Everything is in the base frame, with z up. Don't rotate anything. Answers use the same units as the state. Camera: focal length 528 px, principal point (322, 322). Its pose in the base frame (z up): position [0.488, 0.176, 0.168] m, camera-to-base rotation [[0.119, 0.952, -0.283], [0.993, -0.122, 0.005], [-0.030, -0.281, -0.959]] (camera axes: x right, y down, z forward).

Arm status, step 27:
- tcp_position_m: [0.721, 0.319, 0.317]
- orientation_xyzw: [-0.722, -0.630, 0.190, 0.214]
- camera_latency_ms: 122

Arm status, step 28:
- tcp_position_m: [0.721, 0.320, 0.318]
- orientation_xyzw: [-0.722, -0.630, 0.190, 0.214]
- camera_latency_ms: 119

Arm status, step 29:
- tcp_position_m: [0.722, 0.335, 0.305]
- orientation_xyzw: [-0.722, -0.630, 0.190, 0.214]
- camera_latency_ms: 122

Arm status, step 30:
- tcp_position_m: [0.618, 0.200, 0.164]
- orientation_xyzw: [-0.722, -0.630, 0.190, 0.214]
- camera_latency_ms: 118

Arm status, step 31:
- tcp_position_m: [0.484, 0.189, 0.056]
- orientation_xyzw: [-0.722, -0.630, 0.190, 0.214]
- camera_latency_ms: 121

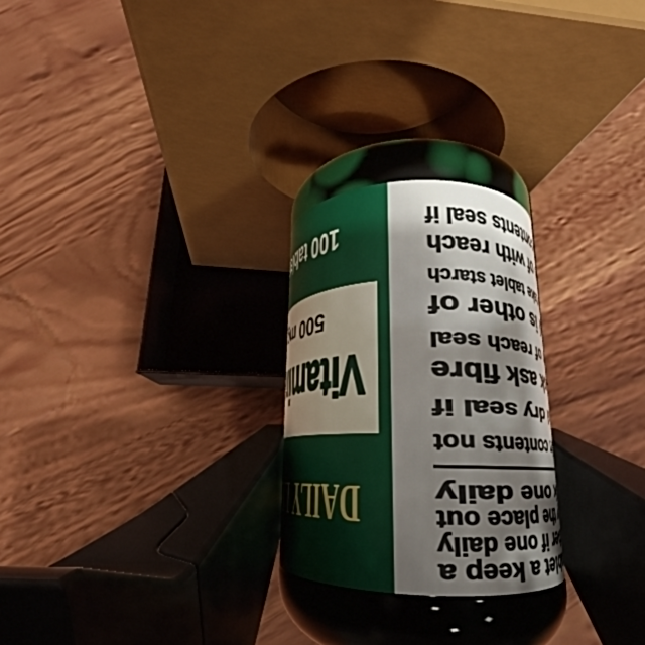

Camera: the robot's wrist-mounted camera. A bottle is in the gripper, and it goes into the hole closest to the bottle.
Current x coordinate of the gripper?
0.484
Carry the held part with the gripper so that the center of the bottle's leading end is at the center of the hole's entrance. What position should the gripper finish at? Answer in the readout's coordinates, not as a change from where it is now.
[0.480, 0.182, 0.066]
